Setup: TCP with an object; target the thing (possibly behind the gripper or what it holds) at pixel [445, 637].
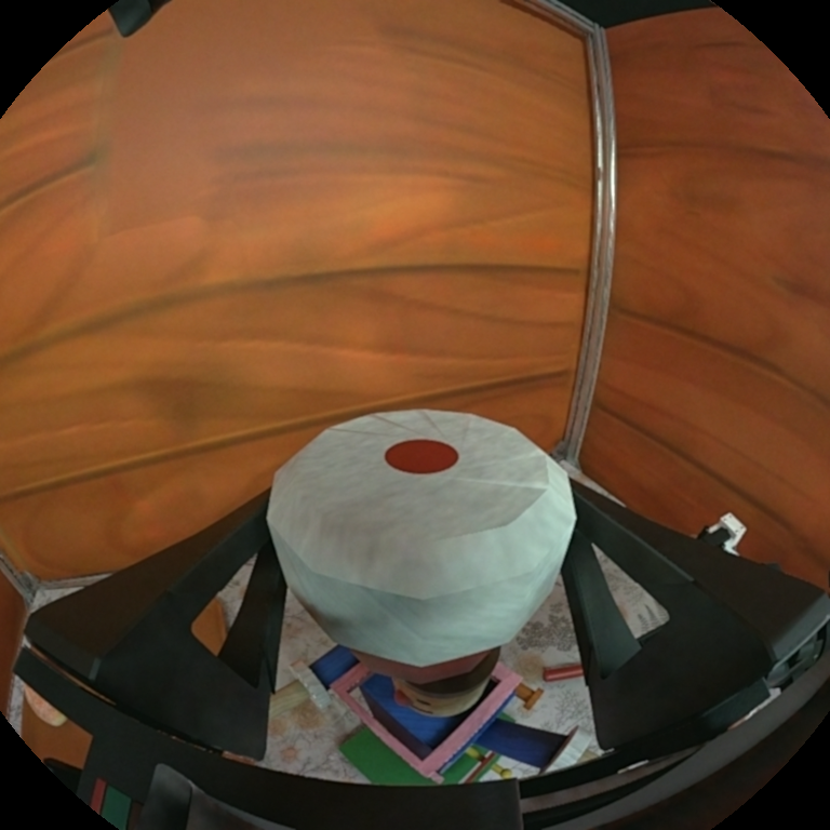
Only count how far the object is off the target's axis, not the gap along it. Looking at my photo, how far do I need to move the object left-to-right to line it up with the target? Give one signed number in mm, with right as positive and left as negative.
+10 mm
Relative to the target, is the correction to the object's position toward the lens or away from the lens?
Away from the lens
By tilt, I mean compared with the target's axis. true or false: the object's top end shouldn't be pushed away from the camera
true
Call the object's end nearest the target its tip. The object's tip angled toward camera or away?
toward
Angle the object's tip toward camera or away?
away
